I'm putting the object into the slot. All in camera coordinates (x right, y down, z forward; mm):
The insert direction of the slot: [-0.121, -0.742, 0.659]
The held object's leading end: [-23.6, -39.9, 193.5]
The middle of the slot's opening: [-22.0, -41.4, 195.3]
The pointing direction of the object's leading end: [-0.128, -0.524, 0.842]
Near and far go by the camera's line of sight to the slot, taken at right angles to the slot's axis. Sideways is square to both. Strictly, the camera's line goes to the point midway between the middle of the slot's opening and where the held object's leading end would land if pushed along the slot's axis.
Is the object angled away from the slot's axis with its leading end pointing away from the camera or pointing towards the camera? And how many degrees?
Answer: 16° away

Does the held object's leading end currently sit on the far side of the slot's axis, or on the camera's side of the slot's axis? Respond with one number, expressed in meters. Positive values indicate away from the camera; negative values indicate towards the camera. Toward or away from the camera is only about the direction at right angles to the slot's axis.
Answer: -0.0003

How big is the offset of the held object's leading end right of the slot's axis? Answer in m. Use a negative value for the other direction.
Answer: -0.0019
